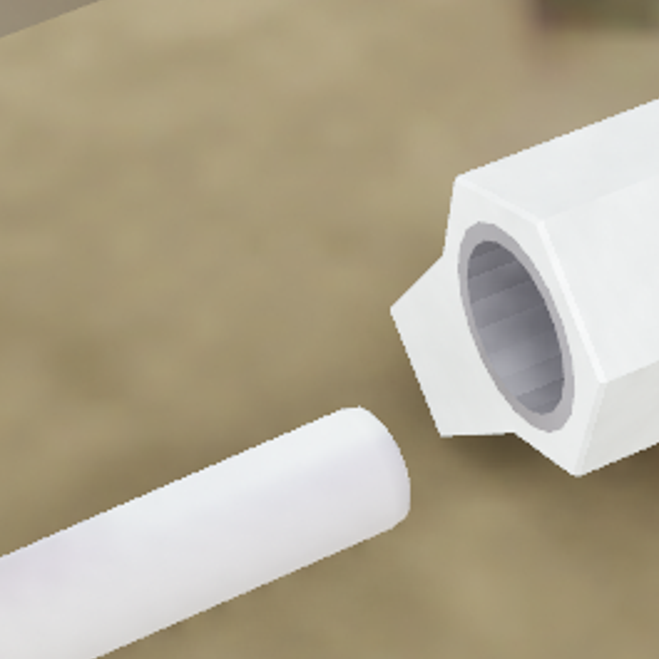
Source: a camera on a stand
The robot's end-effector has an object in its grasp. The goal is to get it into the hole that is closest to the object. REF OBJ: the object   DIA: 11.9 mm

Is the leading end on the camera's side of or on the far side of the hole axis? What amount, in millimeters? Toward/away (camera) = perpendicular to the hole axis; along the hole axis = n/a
4 mm to the far side

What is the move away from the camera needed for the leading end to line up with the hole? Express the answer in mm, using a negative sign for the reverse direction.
-4

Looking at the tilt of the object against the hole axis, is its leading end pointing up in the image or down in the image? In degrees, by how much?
1° up

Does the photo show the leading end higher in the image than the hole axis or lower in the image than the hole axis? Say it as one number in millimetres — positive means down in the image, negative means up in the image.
7

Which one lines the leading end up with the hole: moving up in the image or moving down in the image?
up
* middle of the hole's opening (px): (513, 328)
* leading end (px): (387, 459)
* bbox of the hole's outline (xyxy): [467, 239, 563, 415]
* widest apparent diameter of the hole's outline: 185 px
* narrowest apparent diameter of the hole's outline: 74 px
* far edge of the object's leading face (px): (369, 465)
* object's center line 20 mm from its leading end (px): (192, 544)
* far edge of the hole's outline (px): (481, 343)
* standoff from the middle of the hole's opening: 15 mm
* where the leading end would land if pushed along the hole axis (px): (527, 402)
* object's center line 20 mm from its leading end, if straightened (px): (191, 540)
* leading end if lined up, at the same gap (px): (371, 385)
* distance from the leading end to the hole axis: 8 mm
